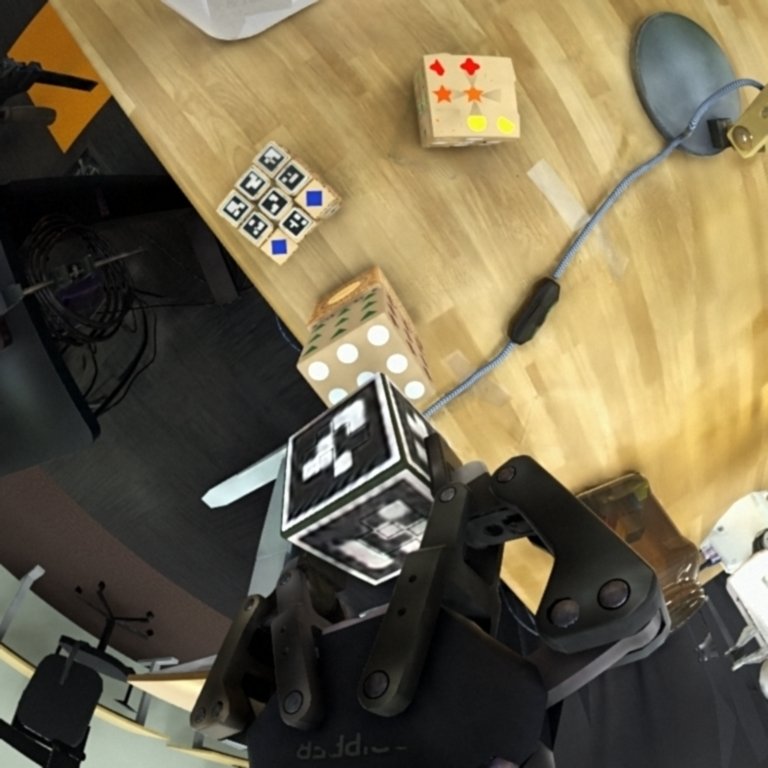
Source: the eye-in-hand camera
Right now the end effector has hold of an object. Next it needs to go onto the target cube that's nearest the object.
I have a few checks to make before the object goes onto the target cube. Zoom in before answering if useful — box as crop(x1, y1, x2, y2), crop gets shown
crop(90, 170, 500, 580)
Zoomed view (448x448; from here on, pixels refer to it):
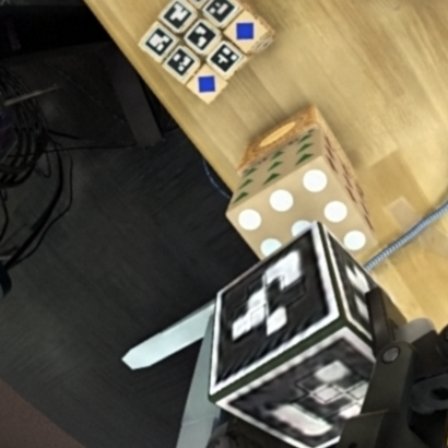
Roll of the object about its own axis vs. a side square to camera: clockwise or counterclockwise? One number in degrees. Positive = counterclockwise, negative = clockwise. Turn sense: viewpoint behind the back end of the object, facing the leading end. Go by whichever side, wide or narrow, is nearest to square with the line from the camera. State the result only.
32
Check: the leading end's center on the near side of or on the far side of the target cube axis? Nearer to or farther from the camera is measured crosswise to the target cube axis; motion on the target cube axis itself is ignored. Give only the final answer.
Far side
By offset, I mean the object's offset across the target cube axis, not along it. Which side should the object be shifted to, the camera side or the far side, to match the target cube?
The camera side, 12 mm.
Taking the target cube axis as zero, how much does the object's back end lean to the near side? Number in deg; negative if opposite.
-5
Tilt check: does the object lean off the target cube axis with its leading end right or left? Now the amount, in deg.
5° left
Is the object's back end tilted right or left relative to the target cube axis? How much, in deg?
5° right
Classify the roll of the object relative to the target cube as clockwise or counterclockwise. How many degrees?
6° counterclockwise
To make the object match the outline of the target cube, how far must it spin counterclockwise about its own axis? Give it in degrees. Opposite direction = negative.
-6
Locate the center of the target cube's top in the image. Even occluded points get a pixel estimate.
[303, 230]
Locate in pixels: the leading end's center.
[305, 295]
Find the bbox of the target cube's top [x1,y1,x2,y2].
[225, 156, 379, 294]
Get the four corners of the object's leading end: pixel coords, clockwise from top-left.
[214, 292], [318, 216], [392, 296], [296, 355]
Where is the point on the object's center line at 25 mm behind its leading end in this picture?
[311, 338]
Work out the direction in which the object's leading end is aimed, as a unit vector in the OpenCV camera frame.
[-0.13, -0.54, 0.83]
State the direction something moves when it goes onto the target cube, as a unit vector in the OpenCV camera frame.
[-0.04, -0.47, 0.88]
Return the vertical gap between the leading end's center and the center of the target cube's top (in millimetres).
36
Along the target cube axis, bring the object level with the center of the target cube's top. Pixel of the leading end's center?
[304, 252]
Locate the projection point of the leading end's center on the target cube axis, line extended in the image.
[303, 271]
